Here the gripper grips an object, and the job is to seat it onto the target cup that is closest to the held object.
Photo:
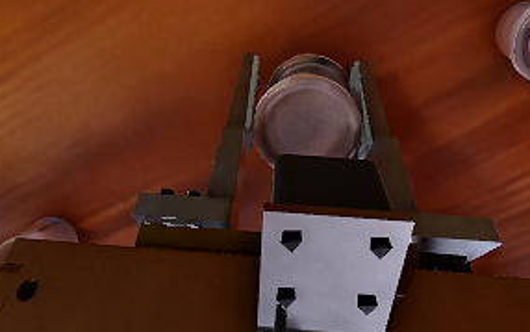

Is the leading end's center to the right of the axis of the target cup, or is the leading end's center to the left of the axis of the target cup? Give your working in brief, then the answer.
Leading end at [303, 104], target cup at [310, 99]
Gap along the axis ≈ 5.2 mm
Pushed straight on, it lands at [302, 100]
Its miss has a component of 7.5 px left
Scale that way ≈ 2.17 px/mm
Offset = 7.5 / 2.17 = 3.5 mm
=> Left
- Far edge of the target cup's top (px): [315, 139]
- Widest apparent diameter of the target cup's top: 89 px
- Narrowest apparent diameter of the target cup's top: 82 px
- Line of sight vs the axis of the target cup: 24°
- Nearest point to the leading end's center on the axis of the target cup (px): [310, 104]
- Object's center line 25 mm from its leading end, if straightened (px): [306, 133]
